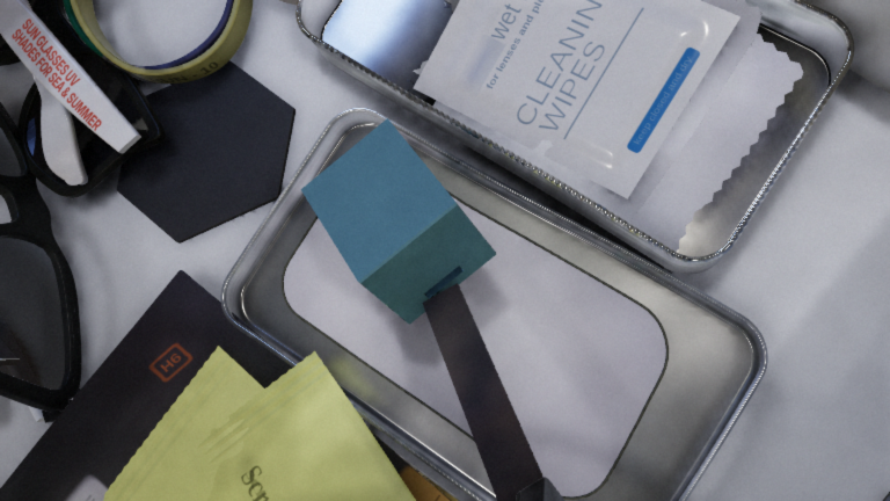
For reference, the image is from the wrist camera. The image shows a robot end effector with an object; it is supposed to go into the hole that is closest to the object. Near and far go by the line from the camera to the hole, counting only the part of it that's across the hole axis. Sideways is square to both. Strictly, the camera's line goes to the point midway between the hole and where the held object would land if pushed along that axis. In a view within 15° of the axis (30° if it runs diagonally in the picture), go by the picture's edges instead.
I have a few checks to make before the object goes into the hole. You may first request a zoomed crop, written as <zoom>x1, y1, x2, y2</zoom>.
<zoom>380, 250, 550, 420</zoom>
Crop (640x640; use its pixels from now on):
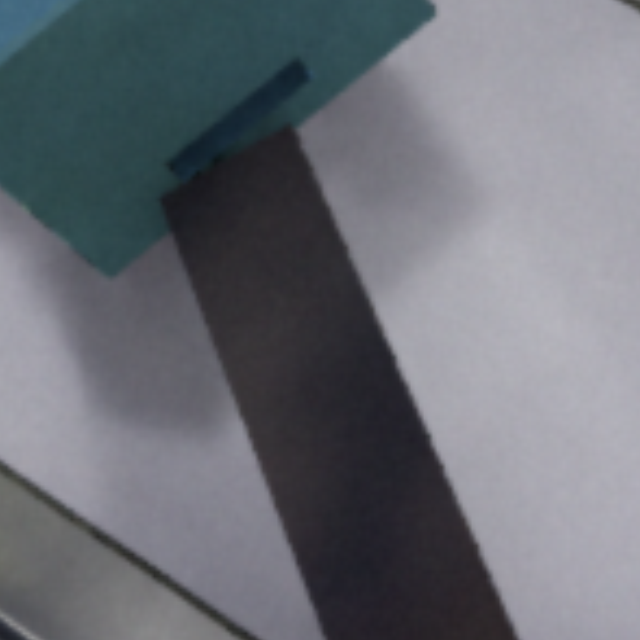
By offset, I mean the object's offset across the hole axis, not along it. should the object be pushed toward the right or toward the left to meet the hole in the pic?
toward the right
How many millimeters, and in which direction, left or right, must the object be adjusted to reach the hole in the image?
2.4 mm, right
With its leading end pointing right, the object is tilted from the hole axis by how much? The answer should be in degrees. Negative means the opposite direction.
10
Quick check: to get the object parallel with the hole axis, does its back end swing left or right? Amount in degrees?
10 degrees right
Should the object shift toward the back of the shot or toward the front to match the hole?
Toward the front
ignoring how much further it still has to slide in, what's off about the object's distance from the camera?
it's too far
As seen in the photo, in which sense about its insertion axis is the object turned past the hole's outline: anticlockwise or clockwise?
clockwise
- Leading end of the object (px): (227, 164)
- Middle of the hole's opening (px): (239, 120)
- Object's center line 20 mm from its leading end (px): (325, 398)
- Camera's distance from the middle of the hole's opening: 19.8 cm
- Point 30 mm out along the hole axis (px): (471, 442)
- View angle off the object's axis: 54 degrees
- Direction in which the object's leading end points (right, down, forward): [-0.32, -0.71, 0.62]
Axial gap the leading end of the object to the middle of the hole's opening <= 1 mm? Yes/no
Yes
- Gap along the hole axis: 0.0004 m
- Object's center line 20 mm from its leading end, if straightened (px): (374, 372)
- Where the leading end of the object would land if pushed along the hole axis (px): (225, 161)
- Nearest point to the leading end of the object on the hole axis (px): (242, 123)
